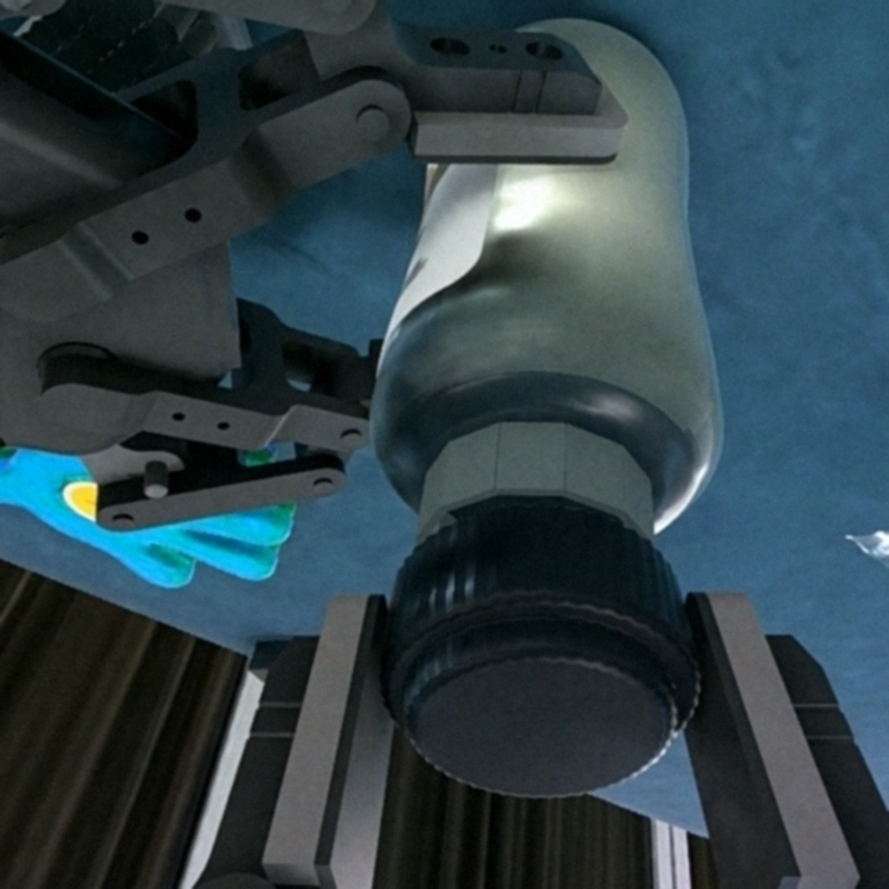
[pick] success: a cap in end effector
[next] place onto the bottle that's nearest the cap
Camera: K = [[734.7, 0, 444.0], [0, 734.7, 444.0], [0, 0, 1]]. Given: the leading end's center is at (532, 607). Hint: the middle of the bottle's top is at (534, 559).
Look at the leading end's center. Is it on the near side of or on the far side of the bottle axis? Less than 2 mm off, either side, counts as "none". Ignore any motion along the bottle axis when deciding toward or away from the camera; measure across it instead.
none

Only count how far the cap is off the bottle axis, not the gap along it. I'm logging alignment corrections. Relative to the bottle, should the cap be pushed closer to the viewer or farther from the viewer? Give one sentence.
It should be pushed closer to the viewer.

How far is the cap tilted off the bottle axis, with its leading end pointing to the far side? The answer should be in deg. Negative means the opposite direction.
12

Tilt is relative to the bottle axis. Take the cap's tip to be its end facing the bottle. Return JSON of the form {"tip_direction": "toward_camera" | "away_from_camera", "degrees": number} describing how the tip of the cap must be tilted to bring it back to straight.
{"tip_direction": "toward_camera", "degrees": 12}

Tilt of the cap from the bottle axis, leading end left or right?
left

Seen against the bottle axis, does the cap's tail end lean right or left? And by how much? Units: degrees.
right, 5°
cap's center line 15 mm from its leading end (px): (538, 698)
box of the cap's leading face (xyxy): [390, 500, 678, 691]
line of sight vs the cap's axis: 50°
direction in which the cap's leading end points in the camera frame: [0.05, -0.61, 0.79]
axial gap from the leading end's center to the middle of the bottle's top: 7.2 mm
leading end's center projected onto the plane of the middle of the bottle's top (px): (534, 564)
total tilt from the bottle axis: 13°
